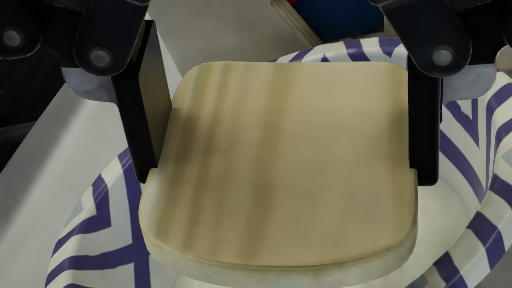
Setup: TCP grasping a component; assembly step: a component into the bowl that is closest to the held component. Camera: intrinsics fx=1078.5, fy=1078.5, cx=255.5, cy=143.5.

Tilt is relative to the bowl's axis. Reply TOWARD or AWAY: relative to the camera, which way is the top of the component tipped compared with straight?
TOWARD
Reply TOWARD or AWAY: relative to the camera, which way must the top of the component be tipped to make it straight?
AWAY
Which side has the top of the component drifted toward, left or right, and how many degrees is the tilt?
Right, 13.7°
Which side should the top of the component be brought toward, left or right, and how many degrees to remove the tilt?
Left, 13.7°
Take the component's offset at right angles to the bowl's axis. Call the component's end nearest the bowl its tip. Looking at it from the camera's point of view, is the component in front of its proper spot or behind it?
front
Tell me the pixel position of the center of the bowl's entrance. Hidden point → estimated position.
[273, 187]
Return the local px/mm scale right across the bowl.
3.5
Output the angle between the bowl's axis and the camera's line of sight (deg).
56.4°
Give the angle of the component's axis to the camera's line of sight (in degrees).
43.5°
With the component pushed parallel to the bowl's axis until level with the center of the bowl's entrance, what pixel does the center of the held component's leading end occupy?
[320, 246]
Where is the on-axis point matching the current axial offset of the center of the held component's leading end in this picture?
[241, 125]
